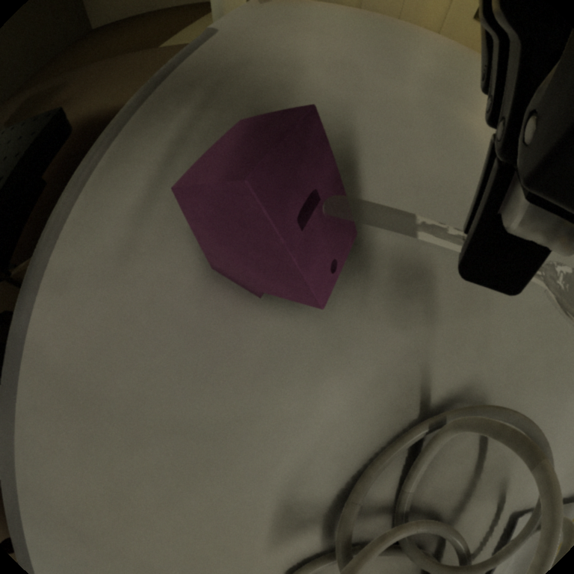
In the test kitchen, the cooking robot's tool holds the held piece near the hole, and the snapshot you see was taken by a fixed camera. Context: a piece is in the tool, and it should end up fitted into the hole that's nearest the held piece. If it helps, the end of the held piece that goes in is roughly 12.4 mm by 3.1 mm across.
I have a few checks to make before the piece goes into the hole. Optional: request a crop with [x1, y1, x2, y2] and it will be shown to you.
[270, 90, 500, 320]
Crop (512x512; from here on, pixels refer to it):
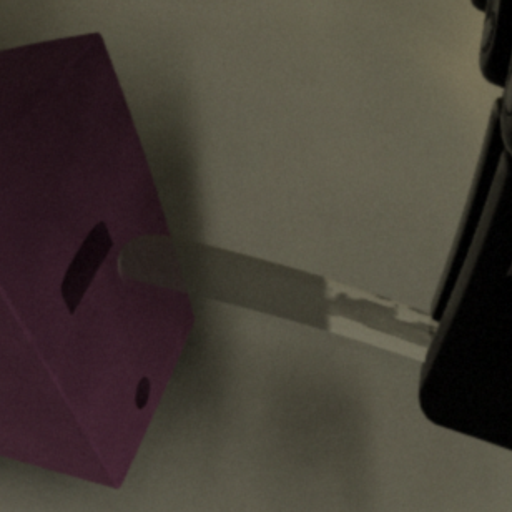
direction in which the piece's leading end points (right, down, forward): [-0.86, -0.34, 0.38]
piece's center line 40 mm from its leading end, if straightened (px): (393, 282)
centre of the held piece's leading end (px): (122, 252)

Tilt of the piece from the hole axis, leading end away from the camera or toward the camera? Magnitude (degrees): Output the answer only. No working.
toward, 8°

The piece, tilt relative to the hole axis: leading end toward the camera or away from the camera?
toward
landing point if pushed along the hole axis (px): (108, 251)
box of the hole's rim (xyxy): [61, 222, 111, 312]
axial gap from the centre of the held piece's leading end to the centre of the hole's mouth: 2.4 mm
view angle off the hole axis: 59°

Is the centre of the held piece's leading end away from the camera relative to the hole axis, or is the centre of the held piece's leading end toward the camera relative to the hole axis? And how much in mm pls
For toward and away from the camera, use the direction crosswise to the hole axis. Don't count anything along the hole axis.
away, 6.2 mm

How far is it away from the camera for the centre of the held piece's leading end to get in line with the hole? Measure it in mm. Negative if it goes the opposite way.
-6.2
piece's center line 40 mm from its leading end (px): (382, 331)
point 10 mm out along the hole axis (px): (149, 267)
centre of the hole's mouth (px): (87, 262)

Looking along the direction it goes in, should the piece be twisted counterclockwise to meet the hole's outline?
Yes.

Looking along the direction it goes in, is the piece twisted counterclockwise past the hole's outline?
No.

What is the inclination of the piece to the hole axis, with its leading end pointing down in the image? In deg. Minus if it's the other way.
-10

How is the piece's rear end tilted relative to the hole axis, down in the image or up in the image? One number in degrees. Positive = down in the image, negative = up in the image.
10

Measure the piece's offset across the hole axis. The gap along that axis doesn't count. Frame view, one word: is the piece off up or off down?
up
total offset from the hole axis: 6.5 mm
